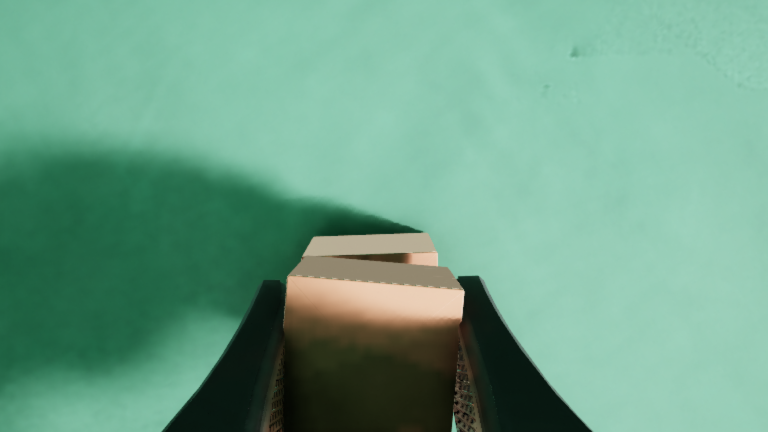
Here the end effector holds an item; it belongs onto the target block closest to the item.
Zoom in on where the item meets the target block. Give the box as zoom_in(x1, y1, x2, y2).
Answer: zoom_in(240, 192, 480, 432)
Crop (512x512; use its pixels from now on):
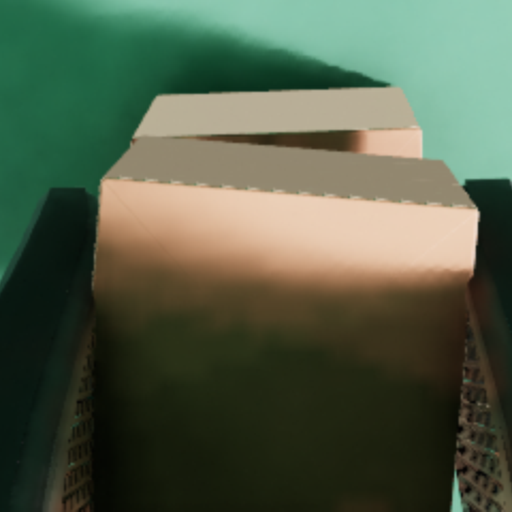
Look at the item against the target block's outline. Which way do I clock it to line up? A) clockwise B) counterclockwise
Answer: B
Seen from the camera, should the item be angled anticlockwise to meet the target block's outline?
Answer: Yes
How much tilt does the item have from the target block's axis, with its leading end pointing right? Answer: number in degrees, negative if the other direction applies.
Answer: 0
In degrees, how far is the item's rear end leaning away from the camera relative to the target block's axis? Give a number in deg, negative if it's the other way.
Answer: -4
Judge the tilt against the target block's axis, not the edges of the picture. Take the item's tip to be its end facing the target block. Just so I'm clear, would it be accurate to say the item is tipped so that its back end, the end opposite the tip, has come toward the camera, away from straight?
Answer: Yes
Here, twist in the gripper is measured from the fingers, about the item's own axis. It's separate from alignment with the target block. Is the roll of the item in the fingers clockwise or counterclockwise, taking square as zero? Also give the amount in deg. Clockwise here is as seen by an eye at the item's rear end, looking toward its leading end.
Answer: Clockwise, 6 degrees
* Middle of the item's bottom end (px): [280, 292]
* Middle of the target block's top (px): [281, 269]
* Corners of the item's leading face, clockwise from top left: [139, 134], [445, 159], [419, 449], [116, 424]
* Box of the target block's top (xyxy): [128, 125, 430, 410]
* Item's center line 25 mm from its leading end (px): [276, 358]
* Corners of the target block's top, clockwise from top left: [128, 136], [423, 125], [430, 399], [142, 410]
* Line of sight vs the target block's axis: 15 degrees
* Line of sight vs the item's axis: 13 degrees
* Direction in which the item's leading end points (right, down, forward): [0.00, -0.06, 1.00]
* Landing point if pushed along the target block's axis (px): [280, 270]
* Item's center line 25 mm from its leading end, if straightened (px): [278, 377]
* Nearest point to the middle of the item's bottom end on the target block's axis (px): [280, 292]
